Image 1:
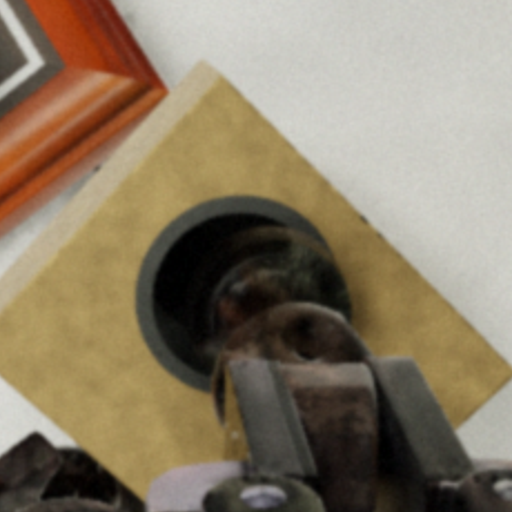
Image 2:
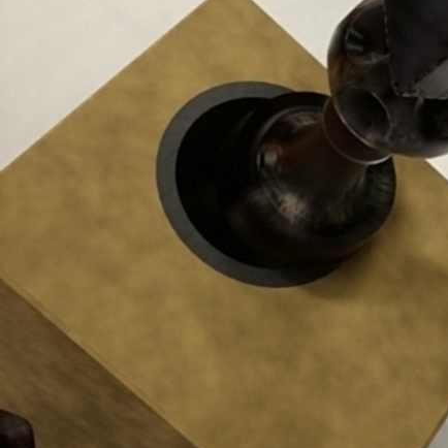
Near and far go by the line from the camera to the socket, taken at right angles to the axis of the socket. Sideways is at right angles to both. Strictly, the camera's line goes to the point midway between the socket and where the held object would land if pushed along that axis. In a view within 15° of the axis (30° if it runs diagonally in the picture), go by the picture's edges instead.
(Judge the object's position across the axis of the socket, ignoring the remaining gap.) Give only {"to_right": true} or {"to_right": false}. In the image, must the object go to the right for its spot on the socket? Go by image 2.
{"to_right": false}
